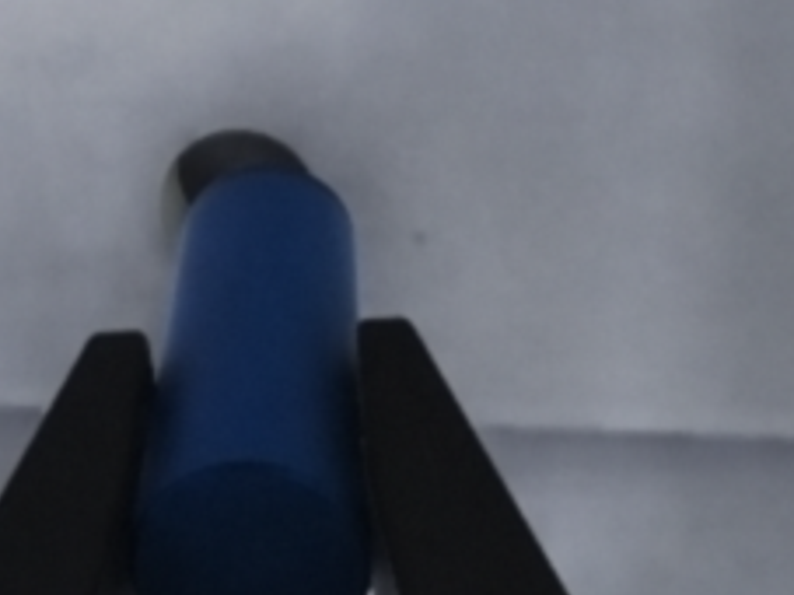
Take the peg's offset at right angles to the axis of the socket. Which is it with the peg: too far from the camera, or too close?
Too close to the camera, 5 mm.
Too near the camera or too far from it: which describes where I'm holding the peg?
Too near the camera.
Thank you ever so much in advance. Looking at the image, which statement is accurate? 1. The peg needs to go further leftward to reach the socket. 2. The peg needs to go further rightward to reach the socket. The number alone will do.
1
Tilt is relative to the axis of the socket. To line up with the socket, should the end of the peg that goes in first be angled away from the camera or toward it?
away
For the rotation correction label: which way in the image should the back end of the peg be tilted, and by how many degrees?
Left, 5°
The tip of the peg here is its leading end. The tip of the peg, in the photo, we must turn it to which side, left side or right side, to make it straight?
right
